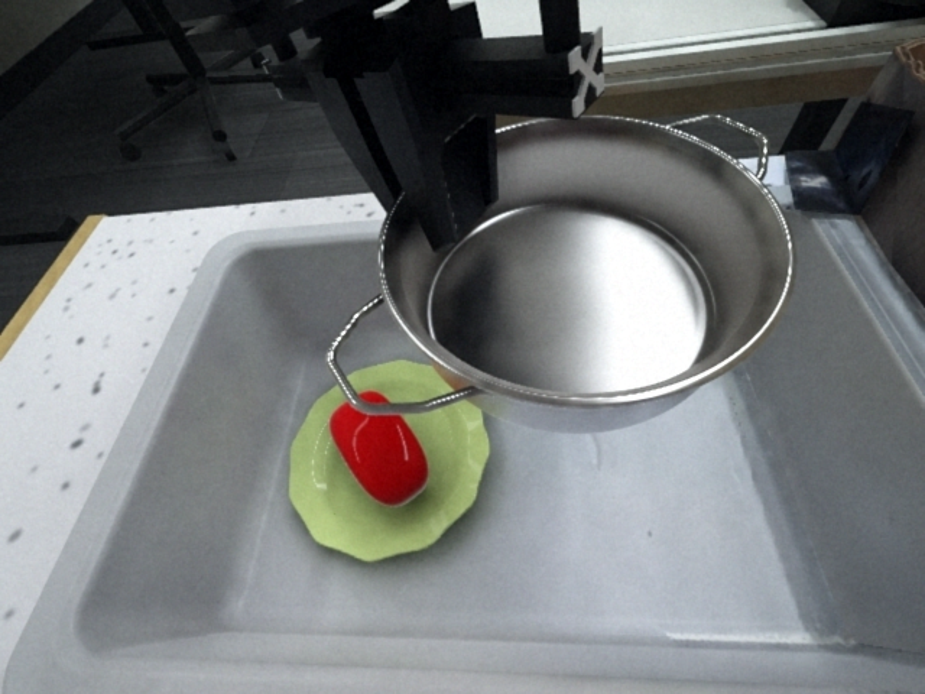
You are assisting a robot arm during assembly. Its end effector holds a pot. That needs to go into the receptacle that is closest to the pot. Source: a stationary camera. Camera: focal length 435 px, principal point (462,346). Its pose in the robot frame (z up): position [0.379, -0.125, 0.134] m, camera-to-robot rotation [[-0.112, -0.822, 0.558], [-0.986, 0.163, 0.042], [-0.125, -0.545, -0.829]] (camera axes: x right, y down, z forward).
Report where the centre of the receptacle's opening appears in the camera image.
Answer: (500,385)
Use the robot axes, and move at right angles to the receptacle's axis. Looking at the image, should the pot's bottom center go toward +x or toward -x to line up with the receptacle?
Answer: -x
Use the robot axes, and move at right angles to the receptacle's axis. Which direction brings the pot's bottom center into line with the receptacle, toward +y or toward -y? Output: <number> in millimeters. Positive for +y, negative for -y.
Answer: 21
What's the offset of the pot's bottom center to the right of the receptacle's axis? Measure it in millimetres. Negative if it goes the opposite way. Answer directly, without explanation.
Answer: 19
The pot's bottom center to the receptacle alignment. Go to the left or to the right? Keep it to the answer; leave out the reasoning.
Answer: Left
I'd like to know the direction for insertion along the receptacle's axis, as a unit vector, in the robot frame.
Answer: [0.00, 0.00, -1.00]
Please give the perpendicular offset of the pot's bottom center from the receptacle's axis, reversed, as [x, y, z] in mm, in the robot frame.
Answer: [-8.9, 21.0, 0.0]
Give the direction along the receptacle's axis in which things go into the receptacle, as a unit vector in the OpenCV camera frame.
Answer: [0.13, 0.55, 0.83]
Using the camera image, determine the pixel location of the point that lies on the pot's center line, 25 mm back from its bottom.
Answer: (568,234)
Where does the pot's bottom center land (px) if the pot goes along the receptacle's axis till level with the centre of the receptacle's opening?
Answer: (556,353)
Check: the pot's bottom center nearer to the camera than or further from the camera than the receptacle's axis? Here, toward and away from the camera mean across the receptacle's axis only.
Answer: Further
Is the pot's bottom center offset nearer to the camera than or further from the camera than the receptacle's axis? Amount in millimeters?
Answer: Further, 13 mm
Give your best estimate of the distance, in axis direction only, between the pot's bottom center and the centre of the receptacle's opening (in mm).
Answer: 30 mm
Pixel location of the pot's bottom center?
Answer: (561,299)
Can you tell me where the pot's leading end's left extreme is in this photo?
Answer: (422,301)
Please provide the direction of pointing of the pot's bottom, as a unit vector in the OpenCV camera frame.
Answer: [0.13, 0.54, 0.83]
